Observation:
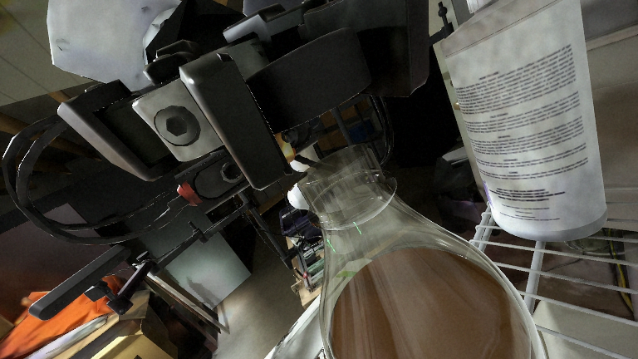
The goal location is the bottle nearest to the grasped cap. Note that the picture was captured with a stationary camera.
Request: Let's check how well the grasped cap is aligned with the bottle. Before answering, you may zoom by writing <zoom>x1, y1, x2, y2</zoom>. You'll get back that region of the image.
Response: <zoom>190, 0, 420, 230</zoom>
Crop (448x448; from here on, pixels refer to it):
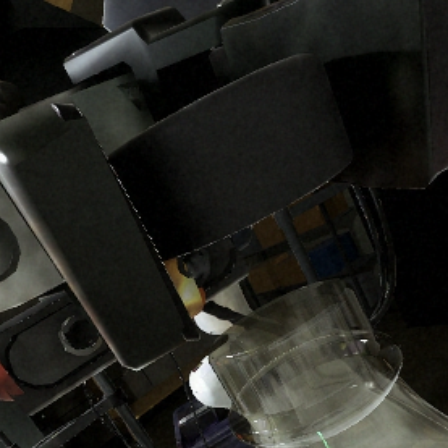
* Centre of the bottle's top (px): (274, 315)
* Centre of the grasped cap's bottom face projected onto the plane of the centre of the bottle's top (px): (293, 313)
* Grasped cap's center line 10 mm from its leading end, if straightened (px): (202, 133)

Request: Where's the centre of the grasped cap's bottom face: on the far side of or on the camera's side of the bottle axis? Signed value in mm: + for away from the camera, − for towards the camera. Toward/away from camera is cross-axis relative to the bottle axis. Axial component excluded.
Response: -4.4

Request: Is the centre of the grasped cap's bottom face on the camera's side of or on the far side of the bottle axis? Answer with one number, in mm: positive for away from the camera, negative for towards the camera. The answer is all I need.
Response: -4.4

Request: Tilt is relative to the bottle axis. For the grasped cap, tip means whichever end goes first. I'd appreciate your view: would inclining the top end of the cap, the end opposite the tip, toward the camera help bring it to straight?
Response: No

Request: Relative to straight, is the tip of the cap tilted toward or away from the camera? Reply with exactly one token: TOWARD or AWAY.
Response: AWAY
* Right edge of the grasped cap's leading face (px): (347, 154)

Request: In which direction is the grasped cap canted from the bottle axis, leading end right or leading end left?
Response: Left

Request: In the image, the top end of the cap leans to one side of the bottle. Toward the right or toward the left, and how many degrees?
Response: Toward the right, 2°
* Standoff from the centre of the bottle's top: 15.8 mm
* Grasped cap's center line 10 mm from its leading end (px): (204, 130)
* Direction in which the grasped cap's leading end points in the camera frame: [0.42, 0.81, 0.42]
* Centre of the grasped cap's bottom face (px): (240, 208)
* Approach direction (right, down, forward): [0.47, 0.84, 0.28]
